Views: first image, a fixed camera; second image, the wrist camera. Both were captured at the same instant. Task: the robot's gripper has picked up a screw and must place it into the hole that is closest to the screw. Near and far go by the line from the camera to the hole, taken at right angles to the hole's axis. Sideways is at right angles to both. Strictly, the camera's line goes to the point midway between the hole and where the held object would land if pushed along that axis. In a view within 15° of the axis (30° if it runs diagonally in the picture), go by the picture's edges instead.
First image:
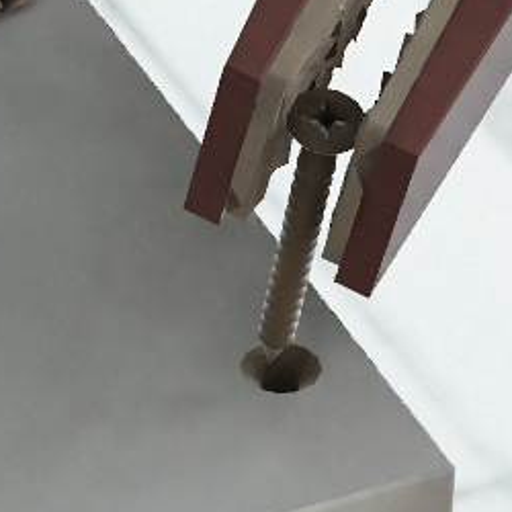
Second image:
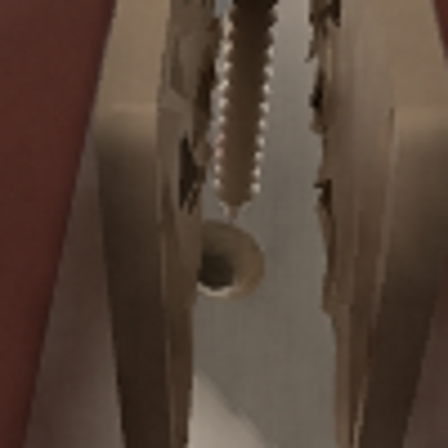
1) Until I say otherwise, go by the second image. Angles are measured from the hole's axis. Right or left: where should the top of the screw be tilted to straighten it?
right
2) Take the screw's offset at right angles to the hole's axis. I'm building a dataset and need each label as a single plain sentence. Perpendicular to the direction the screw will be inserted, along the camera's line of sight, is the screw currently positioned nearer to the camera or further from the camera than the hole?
It is positioned further from the camera.
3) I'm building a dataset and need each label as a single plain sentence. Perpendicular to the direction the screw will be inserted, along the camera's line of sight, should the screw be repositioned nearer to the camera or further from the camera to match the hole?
It should be repositioned nearer to the camera.
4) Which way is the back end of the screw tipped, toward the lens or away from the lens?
Away from the lens
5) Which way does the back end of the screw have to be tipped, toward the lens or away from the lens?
Toward the lens
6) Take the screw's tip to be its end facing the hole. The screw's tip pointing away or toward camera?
toward
